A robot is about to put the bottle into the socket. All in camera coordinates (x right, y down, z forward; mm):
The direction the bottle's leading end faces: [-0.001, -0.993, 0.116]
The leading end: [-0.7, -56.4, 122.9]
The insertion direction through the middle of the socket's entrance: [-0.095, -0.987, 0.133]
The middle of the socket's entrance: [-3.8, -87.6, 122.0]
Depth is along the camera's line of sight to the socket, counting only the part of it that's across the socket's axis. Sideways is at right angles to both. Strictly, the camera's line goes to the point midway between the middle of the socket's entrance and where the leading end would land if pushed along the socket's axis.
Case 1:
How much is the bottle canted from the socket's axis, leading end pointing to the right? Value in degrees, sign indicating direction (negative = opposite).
5.5
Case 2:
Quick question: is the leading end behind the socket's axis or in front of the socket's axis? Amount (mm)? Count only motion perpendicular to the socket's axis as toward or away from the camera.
Behind, 5.1 mm
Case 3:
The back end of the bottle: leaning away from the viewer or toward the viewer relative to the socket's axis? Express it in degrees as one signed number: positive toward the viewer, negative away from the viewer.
-0.8
